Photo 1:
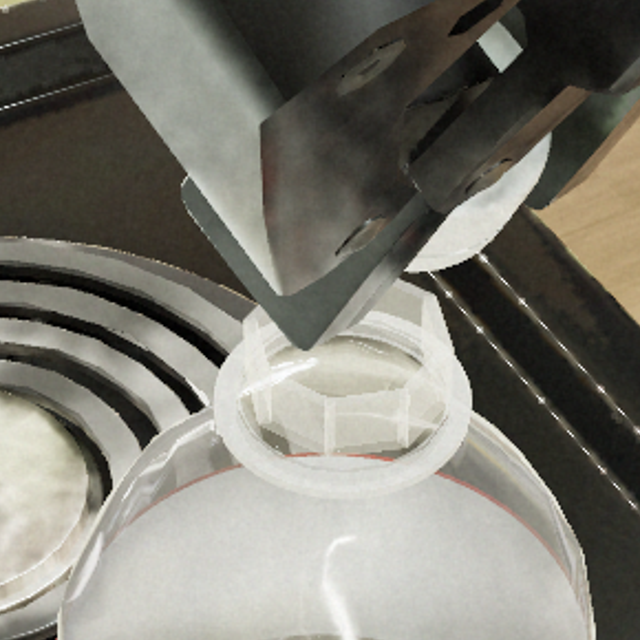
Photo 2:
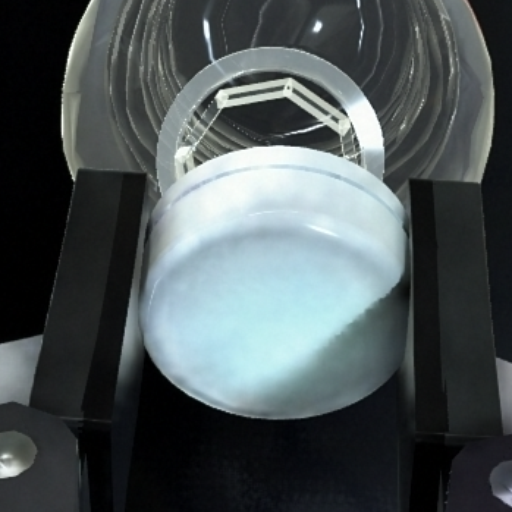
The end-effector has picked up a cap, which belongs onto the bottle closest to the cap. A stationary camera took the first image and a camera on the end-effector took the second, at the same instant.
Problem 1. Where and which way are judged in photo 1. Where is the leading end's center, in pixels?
(389, 150)
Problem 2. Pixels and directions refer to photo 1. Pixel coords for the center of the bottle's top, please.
(349, 333)
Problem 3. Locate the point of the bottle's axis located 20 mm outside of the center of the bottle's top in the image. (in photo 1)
(353, 195)
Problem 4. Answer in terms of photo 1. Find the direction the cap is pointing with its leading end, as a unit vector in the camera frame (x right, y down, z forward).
[-0.42, 0.44, 0.80]
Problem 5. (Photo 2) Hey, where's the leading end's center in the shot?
(278, 252)
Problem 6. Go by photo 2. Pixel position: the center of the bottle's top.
(268, 178)
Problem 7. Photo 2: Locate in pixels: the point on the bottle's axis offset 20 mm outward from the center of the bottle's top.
(260, 212)
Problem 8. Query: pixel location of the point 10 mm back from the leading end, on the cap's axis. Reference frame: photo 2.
(274, 316)
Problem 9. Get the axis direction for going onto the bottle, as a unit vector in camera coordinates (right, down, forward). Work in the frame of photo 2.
[0.07, -0.17, 0.98]
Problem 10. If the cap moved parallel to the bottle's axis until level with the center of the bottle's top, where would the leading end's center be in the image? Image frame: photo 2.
(286, 202)
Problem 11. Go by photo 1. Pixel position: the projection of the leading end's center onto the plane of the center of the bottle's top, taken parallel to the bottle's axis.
(382, 336)
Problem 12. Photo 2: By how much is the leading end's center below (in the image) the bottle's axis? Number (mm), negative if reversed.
2.9
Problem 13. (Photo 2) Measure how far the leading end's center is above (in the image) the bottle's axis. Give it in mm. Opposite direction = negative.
-2.9
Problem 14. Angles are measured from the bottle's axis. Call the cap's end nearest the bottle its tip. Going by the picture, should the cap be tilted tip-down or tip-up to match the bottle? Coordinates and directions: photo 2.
tip-down
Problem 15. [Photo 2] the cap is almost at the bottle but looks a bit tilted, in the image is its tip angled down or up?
its tip is angled up.
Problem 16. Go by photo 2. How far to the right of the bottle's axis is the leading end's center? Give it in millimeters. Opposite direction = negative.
2.2
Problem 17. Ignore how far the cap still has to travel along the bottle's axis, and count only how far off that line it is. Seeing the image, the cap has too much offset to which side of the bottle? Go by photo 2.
The right
